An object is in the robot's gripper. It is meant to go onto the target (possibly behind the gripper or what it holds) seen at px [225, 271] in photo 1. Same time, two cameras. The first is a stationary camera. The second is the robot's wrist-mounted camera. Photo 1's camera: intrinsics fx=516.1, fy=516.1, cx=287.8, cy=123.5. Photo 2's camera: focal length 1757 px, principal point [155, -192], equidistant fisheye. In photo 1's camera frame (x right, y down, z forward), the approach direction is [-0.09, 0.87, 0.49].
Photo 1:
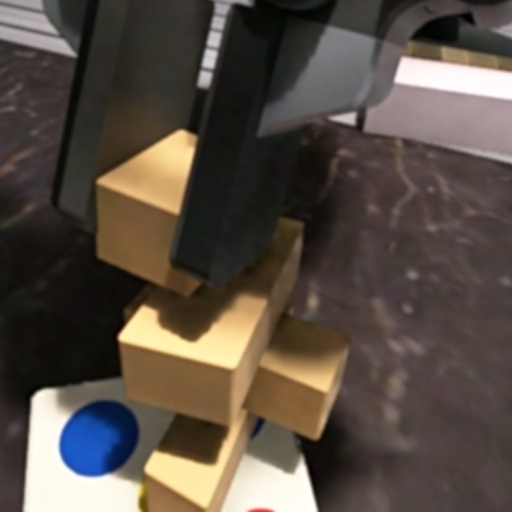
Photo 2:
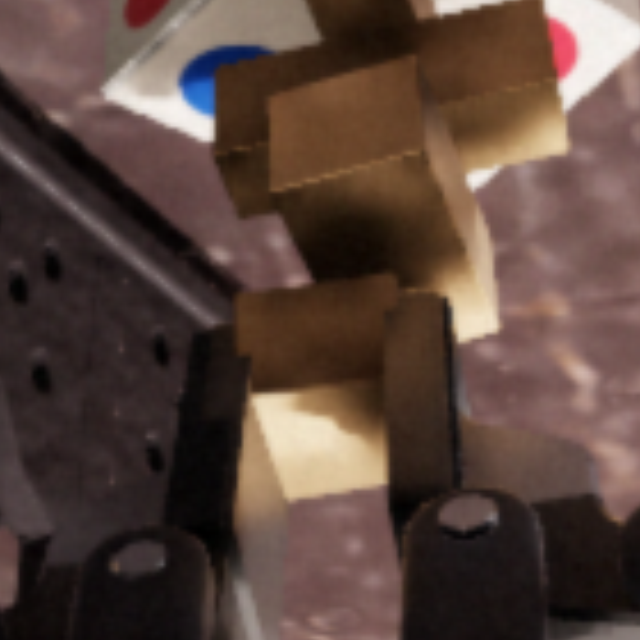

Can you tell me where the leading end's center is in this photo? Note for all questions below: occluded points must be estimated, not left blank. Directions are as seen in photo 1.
[180, 241]

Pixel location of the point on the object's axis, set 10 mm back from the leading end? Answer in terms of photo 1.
[182, 192]

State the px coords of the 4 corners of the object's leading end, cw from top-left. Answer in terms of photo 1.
[95, 258], [169, 195], [253, 226], [193, 301]

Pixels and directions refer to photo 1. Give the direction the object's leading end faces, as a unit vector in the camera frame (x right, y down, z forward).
[-0.14, 0.88, 0.45]

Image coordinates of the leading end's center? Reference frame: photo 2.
[333, 334]

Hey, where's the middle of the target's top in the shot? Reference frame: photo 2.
[390, 270]

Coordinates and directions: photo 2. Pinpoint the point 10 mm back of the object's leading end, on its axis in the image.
[336, 404]

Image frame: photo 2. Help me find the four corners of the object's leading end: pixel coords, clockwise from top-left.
[233, 292], [391, 262], [427, 372], [279, 399]

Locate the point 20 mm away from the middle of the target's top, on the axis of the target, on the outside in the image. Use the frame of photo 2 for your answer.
[399, 418]

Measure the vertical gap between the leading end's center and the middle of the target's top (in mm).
5.7

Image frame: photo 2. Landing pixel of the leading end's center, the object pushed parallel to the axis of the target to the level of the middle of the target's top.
[332, 294]

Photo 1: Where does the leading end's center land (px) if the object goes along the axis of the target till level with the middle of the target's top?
[180, 266]

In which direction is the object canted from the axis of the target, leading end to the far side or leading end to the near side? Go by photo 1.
Near side

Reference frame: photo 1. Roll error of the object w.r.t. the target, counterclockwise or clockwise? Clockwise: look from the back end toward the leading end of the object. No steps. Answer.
Clockwise

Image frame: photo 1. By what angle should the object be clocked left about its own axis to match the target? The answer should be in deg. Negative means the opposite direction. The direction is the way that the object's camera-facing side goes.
-4

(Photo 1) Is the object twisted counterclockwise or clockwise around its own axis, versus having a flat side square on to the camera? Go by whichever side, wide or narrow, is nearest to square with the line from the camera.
Clockwise

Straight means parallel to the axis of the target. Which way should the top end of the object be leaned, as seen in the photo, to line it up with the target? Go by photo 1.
Left

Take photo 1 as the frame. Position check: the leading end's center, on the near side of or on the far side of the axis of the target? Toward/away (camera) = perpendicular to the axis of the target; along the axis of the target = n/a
Far side

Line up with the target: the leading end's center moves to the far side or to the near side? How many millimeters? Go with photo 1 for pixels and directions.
1.5 mm to the near side

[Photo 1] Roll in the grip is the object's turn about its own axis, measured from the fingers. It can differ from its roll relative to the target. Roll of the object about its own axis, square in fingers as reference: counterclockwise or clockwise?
Counterclockwise
